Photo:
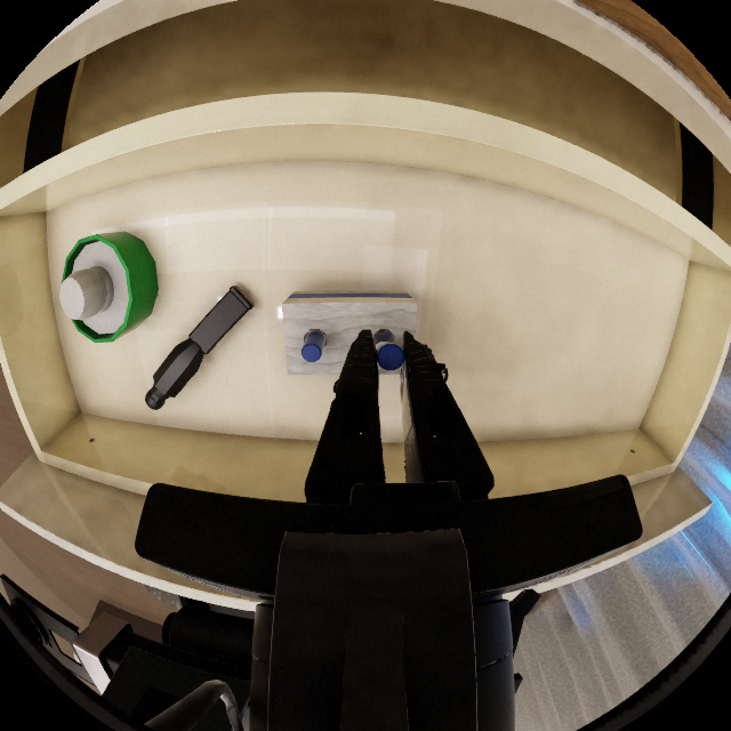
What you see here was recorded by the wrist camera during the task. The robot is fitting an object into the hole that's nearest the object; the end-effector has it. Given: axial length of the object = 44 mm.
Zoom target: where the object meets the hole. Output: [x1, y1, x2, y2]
[330, 310, 450, 430]
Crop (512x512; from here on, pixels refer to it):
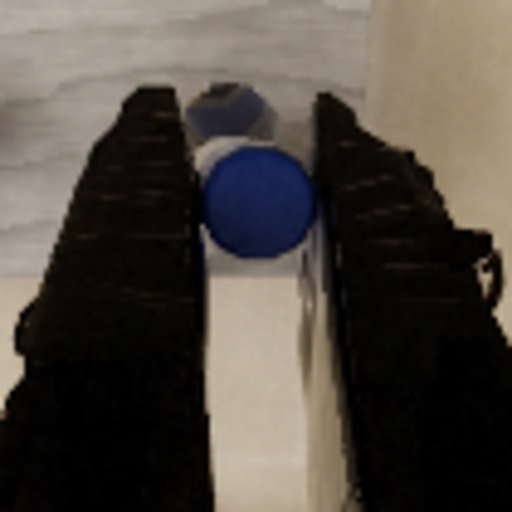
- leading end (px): (227, 178)
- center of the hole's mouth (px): (229, 129)
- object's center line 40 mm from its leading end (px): (255, 200)
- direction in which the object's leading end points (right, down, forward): [0.00, -0.09, 1.00]
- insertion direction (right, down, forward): [-0.04, -0.40, 0.91]
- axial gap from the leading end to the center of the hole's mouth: 6.7 mm
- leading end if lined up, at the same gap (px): (235, 150)
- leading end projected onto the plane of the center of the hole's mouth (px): (221, 156)

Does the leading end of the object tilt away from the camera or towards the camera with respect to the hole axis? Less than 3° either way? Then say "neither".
away

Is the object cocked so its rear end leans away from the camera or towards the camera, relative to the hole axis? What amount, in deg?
towards, 19°
